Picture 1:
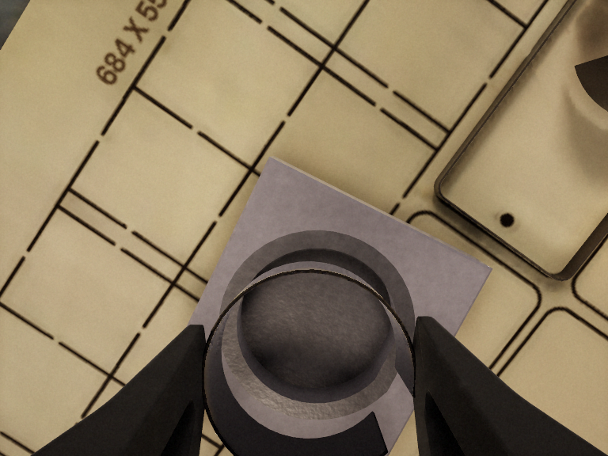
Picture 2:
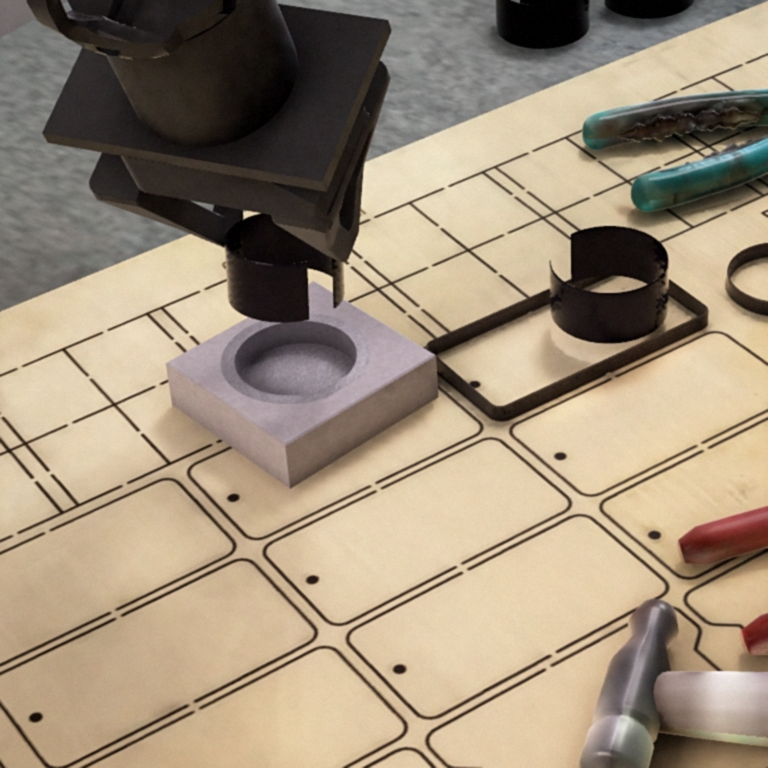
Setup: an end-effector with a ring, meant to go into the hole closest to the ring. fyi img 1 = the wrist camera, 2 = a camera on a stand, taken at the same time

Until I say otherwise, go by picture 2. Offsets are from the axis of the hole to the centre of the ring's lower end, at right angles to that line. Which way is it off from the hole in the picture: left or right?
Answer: Left

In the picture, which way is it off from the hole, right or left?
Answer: left

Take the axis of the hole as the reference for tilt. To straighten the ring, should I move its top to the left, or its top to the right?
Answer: Top to the left

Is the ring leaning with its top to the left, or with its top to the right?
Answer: Top to the right

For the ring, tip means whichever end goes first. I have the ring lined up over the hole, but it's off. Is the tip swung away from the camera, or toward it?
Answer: Toward the camera.

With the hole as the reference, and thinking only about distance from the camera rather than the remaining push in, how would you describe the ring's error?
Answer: Further from the camera than the target

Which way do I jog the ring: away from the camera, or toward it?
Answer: toward
